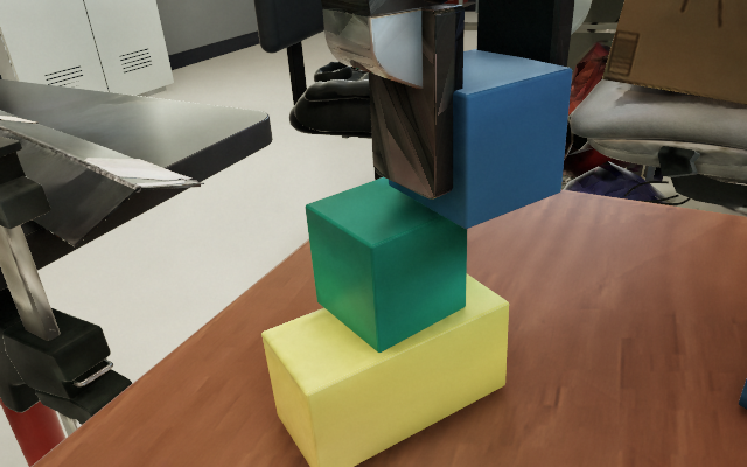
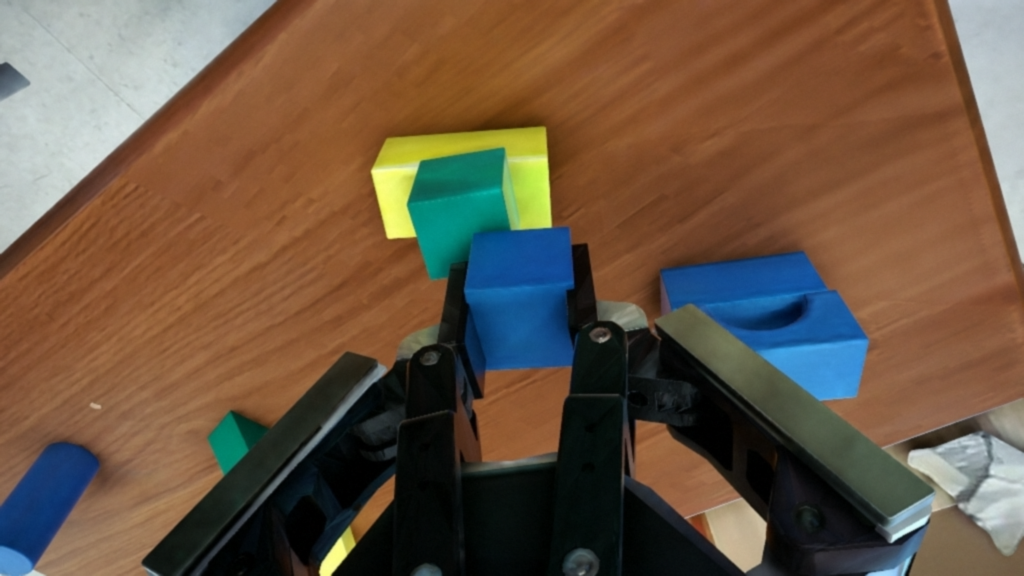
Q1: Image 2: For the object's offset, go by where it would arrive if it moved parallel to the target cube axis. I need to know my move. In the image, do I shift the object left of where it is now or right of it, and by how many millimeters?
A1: Left of it, 19.5 mm
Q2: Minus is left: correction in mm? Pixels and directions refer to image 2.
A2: -19.5 mm
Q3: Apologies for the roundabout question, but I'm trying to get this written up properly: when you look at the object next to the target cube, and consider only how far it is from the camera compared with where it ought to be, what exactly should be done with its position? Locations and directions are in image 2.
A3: Move it closer to the camera
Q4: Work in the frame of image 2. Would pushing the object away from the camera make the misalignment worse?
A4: Yes
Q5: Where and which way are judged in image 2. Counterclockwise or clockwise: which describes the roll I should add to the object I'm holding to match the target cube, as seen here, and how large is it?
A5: Counterclockwise, 5°.
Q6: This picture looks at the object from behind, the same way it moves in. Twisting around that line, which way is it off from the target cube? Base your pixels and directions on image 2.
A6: Clockwise.
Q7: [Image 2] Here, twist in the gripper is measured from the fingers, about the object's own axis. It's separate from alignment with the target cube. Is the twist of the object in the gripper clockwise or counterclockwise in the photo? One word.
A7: clockwise
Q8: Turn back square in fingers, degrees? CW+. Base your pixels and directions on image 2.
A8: -6°
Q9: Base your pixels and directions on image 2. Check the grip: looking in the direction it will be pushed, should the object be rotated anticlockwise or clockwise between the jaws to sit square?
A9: It should be rotated anticlockwise between the jaws.
